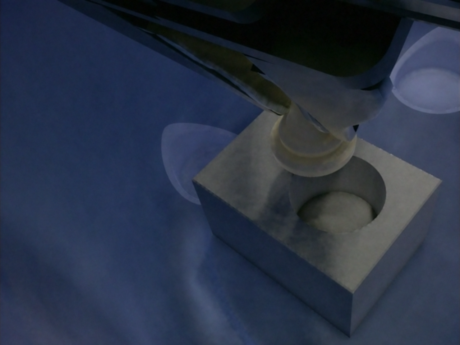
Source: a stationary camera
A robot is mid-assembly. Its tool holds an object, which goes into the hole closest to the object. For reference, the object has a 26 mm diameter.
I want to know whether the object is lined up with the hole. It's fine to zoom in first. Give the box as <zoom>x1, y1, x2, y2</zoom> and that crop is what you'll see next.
<zoom>170, 90, 410, 330</zoom>
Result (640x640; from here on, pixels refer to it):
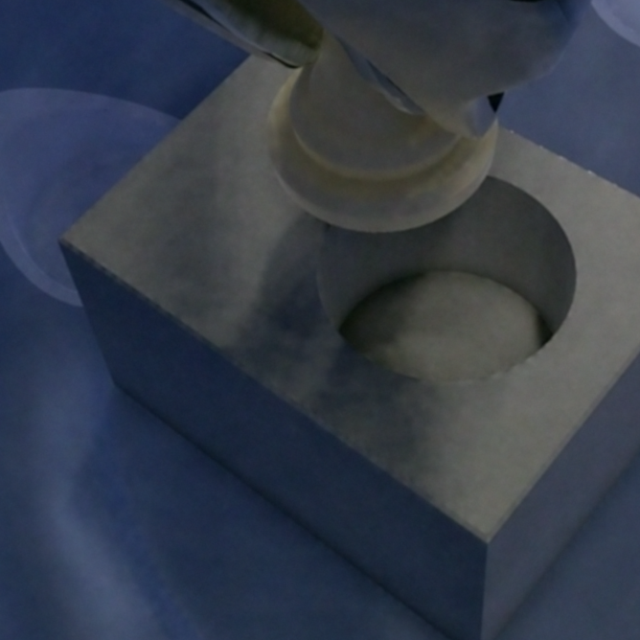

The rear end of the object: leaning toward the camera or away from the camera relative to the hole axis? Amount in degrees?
Toward, 1 degree

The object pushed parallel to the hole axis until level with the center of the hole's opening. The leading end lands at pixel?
[385, 222]

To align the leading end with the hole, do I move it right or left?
Right

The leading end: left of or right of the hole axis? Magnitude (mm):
Left, 6.9 mm

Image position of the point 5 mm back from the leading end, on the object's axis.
[379, 114]

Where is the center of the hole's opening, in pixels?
[444, 269]

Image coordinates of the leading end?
[381, 142]

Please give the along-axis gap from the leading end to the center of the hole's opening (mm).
15.9 mm

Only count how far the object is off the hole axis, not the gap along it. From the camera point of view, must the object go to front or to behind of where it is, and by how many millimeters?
To front, 7.2 mm

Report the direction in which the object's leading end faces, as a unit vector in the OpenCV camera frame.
[0.17, 0.57, 0.80]

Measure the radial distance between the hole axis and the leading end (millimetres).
10.0 mm
